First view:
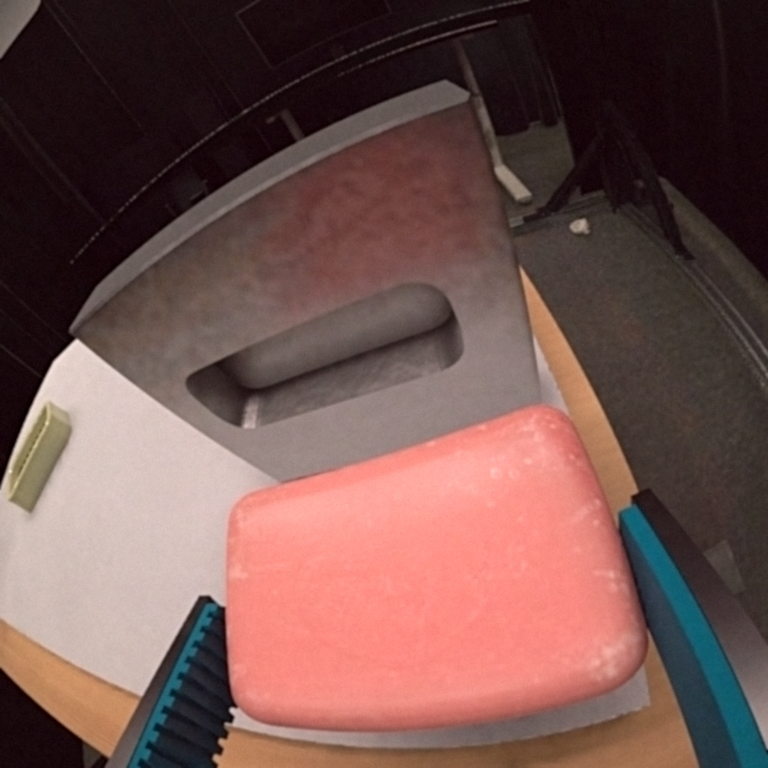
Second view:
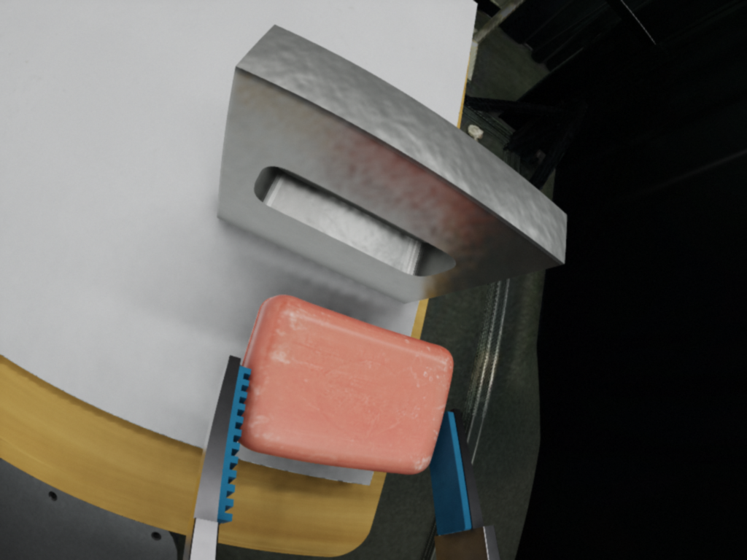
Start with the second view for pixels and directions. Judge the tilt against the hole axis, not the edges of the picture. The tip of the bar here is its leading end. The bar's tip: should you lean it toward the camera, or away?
away
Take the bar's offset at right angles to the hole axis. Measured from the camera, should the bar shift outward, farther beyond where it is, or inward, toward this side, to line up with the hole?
Inward
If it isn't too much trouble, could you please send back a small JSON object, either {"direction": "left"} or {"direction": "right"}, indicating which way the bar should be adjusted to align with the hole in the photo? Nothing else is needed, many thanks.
{"direction": "left"}
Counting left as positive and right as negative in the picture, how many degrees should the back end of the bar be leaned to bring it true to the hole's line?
4°
